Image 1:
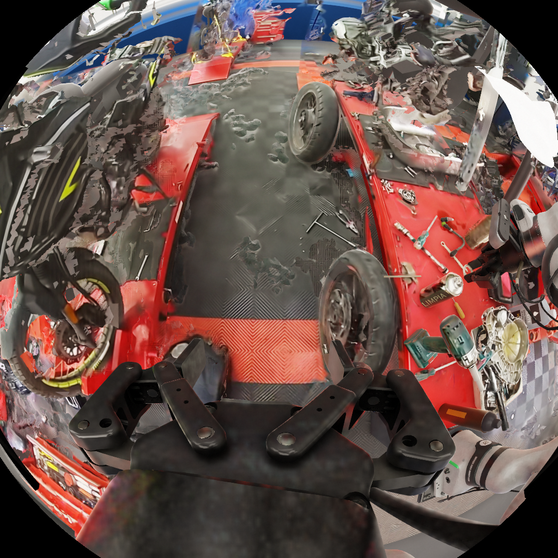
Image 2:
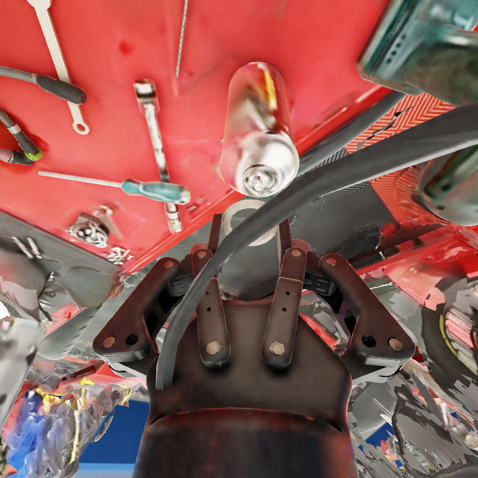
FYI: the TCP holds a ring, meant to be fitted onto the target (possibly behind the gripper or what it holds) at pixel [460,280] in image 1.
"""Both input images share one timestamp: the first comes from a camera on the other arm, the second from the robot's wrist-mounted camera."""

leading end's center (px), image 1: (467, 272)
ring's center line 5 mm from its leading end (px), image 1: (469, 272)
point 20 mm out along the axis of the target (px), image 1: (465, 277)
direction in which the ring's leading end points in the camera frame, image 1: [-0.08, 0.24, 0.97]
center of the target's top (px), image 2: (259, 187)
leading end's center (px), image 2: (250, 221)
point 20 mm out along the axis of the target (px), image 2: (260, 205)
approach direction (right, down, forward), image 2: [0.02, -0.78, 0.63]
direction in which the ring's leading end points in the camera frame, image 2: [0.04, -0.68, 0.73]
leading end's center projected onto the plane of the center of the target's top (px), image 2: (250, 191)
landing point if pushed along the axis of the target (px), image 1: (459, 277)

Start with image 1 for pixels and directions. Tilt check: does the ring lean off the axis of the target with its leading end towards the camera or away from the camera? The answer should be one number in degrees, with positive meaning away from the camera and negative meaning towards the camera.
-5

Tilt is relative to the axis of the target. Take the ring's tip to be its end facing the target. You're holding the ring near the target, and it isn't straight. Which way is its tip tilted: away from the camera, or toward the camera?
toward

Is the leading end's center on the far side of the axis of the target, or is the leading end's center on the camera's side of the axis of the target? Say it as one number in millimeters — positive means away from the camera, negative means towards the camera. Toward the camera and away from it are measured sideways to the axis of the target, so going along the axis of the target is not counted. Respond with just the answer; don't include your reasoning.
4

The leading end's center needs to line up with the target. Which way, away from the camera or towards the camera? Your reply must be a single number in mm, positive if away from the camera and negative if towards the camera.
-4

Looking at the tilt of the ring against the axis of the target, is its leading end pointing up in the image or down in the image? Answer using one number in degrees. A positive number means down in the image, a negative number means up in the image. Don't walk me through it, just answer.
-7

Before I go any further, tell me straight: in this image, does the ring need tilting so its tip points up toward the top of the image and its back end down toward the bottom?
No

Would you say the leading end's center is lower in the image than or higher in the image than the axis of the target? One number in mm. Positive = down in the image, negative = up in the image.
-8
